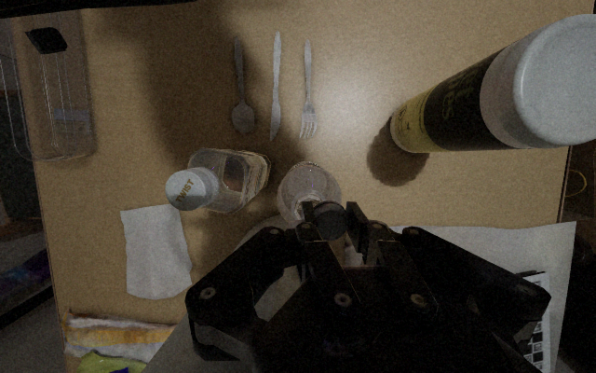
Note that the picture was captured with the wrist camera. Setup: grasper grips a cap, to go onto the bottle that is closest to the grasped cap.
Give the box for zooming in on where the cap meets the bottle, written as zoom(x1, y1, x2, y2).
zoom(270, 150, 380, 260)
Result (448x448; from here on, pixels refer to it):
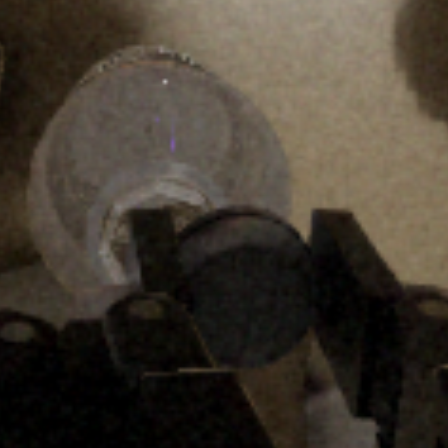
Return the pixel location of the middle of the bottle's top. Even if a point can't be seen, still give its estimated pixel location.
(162, 248)
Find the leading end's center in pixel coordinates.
(236, 279)
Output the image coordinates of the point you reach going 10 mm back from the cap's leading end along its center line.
(245, 304)
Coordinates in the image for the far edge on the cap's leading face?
(254, 346)
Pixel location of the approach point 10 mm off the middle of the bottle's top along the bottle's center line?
(164, 261)
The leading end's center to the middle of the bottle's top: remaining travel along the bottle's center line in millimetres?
Can't tell exactly from nearly end-on: probably 1 to 19 mm. A side view would settle it.
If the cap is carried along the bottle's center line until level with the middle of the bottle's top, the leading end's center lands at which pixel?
(233, 271)
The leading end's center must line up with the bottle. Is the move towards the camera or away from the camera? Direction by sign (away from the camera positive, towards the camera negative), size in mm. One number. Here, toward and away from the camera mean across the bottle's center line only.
-8.4
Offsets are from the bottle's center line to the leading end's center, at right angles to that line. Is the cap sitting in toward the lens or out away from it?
out
